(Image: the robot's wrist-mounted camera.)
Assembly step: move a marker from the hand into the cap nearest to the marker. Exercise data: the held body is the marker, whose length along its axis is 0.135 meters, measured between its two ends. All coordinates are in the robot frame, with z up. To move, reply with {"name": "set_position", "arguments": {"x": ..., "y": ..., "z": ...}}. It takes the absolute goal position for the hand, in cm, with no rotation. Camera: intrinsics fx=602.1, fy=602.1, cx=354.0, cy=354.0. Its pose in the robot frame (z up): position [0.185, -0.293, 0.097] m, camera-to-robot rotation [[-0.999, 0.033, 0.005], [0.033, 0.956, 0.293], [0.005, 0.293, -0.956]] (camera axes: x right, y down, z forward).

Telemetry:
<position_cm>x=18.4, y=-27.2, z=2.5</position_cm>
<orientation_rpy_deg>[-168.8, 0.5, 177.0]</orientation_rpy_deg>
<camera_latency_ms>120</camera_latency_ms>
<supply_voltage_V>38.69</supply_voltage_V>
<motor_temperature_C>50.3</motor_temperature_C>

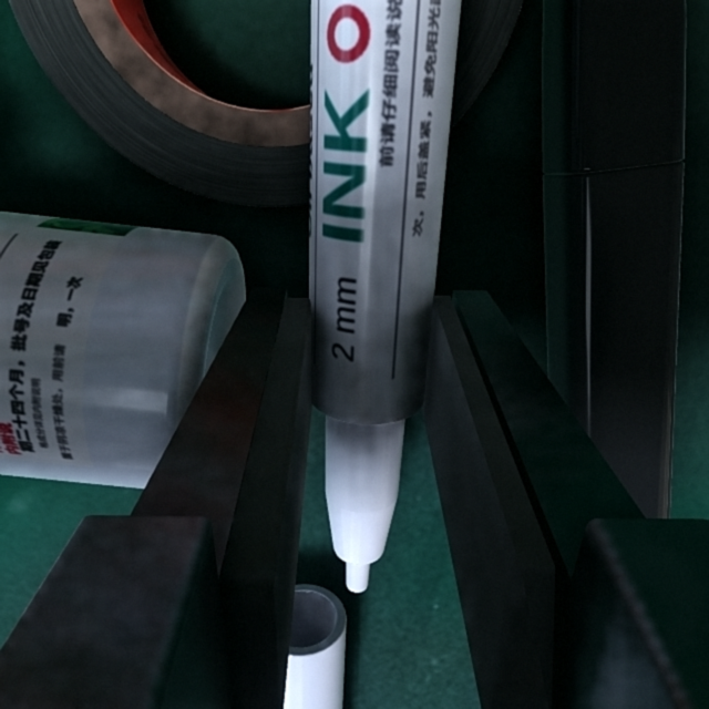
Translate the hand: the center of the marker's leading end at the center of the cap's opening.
{"name": "set_position", "arguments": {"x": 19.3, "y": -26.1, "z": 1.7}}

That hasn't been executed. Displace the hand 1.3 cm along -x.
{"name": "set_position", "arguments": {"x": 17.1, "y": -27.2, "z": 2.5}}
